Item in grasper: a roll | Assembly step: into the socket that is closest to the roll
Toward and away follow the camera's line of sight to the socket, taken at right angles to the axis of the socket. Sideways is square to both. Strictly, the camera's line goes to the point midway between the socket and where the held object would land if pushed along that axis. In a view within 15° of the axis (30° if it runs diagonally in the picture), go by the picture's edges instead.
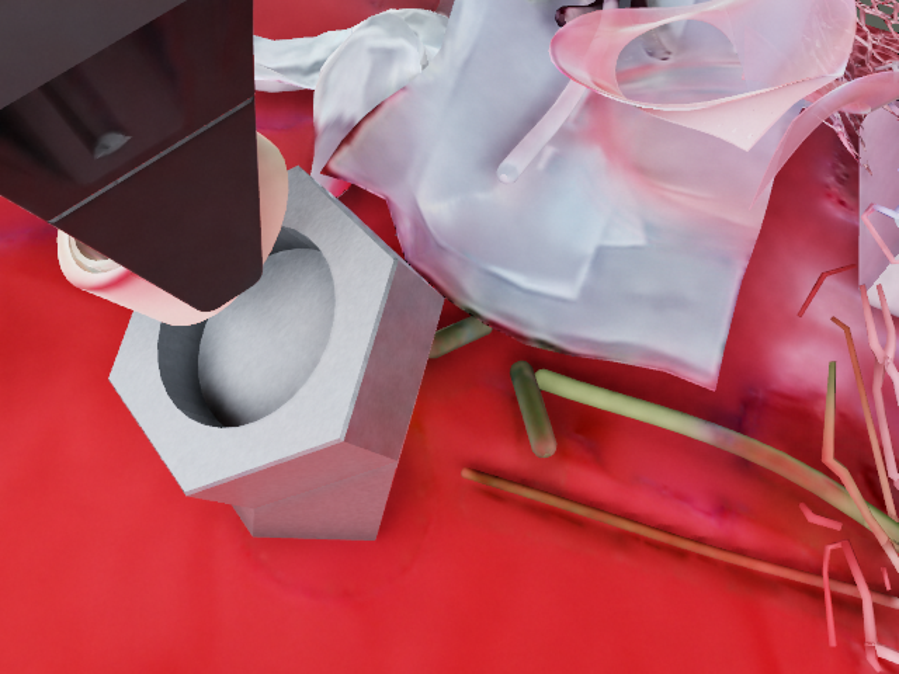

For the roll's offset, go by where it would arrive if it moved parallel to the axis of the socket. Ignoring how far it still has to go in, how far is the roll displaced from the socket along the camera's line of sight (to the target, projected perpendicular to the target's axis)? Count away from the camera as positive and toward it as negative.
+11 mm
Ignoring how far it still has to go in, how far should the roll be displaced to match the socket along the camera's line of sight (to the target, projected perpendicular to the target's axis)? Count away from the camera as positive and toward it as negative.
-11 mm
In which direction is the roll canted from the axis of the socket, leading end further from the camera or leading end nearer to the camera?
nearer
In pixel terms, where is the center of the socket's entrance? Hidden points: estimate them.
[242, 322]
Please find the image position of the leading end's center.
[213, 229]
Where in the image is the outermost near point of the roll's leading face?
[274, 261]
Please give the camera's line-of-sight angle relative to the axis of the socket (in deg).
42 degrees
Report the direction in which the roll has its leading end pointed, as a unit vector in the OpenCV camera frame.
[0.52, 0.31, 0.79]
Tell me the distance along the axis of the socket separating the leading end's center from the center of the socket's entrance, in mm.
7 mm
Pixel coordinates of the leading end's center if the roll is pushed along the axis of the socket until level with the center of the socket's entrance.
[236, 244]
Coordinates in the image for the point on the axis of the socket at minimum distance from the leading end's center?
[218, 310]
